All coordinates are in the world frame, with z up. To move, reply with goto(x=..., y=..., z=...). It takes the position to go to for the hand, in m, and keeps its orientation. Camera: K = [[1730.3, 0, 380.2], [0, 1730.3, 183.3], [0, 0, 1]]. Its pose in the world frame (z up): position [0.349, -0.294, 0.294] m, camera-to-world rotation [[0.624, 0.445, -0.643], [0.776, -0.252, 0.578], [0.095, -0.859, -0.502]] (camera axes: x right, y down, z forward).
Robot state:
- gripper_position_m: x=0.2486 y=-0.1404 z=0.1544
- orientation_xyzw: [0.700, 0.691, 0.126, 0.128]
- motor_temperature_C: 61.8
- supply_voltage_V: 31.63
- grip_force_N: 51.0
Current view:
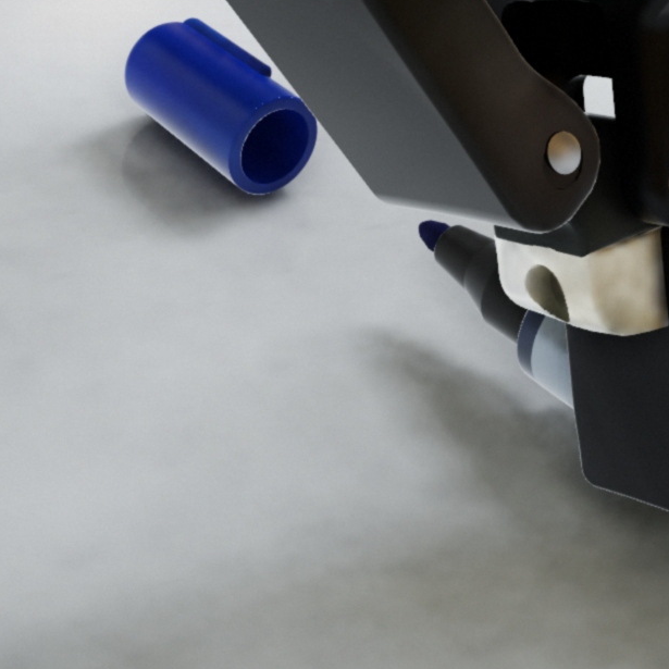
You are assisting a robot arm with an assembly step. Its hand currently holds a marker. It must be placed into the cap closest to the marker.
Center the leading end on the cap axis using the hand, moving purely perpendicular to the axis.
goto(x=0.2486, y=-0.1429, z=0.1519)
